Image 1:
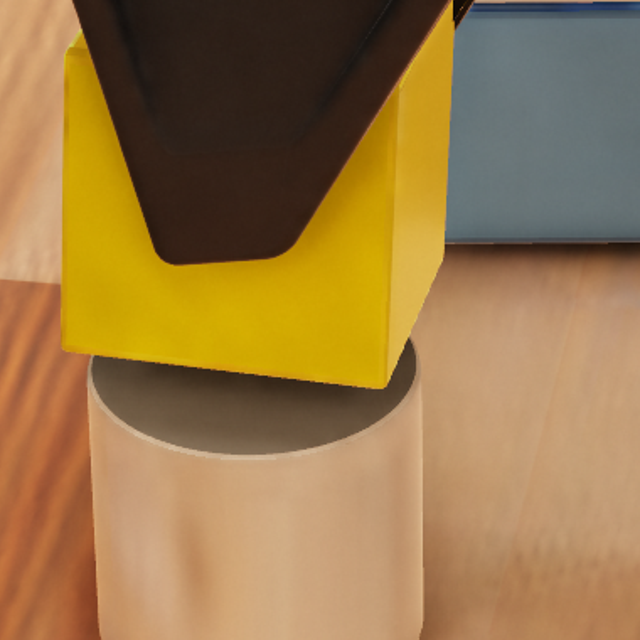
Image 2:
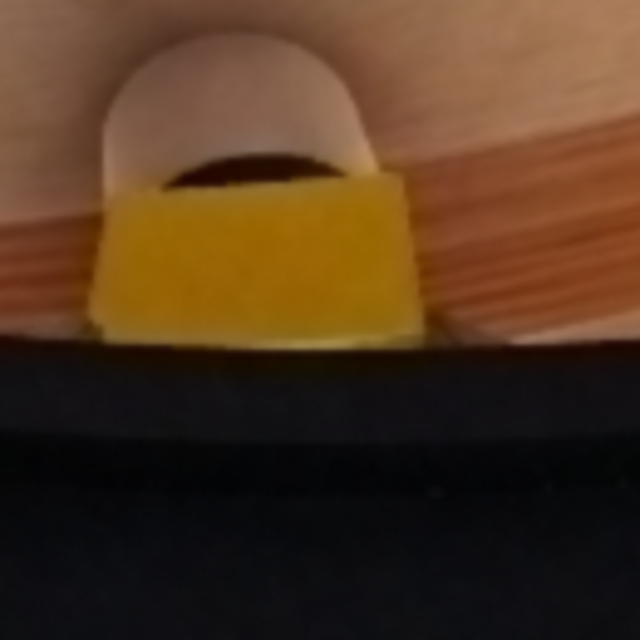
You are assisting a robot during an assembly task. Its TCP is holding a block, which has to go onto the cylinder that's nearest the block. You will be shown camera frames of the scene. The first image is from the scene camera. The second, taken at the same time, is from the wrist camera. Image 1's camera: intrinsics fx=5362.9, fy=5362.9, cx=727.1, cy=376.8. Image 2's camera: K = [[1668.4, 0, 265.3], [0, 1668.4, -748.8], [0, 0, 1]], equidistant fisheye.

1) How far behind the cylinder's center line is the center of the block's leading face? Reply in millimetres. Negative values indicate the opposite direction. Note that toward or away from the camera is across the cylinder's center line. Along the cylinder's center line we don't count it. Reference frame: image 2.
0
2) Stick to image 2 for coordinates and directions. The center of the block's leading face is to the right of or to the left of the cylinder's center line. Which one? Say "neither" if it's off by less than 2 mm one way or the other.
neither
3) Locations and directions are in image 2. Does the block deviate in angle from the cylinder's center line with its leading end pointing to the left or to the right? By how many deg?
7° right
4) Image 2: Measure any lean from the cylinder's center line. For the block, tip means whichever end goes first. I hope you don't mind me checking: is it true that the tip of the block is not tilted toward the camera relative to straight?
Yes
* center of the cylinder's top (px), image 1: (254, 363)
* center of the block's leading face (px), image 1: (256, 306)
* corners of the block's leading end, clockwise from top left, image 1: (134, 222), (444, 259), (385, 394), (58, 354)
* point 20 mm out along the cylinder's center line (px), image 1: (249, 175)
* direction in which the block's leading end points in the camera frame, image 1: [-0.07, 0.89, 0.45]
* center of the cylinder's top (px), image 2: (258, 271)
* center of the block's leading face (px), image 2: (269, 301)
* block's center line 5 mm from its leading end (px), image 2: (268, 328)
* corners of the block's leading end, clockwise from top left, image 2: (107, 190), (401, 168), (421, 397), (145, 418)
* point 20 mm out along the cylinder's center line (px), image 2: (282, 381)
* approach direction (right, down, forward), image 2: [-0.11, 0.02, 0.99]
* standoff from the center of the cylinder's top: 7 mm
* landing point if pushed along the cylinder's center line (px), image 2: (261, 267)
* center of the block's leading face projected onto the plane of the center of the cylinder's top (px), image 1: (257, 366)
